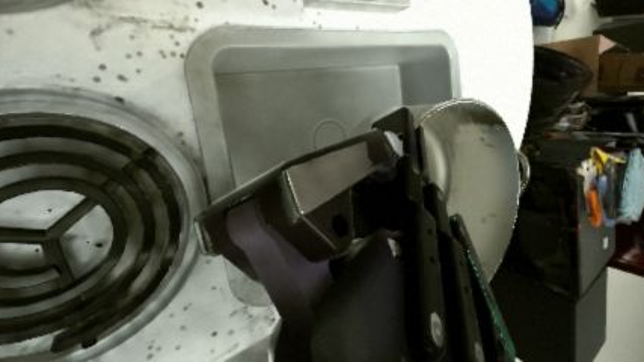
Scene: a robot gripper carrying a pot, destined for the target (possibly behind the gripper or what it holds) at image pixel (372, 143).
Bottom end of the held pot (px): (389, 189)
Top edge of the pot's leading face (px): (404, 117)
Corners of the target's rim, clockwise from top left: (208, 47), (450, 44), (460, 195), (254, 292)
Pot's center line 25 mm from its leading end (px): (414, 197)
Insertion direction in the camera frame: [-0.63, -0.07, 0.77]
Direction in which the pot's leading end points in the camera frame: [-0.61, -0.12, 0.78]
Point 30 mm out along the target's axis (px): (396, 146)
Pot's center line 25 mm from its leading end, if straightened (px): (415, 195)
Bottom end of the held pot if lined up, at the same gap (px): (407, 147)
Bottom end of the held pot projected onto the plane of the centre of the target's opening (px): (355, 180)
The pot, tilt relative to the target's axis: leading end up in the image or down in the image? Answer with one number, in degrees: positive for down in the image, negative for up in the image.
-3
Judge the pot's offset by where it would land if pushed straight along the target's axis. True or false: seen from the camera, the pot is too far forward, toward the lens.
True
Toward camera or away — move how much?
10.5 mm away from the camera.
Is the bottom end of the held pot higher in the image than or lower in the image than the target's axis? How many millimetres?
32.4 mm lower
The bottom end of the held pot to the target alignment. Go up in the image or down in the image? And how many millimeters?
32.4 mm up
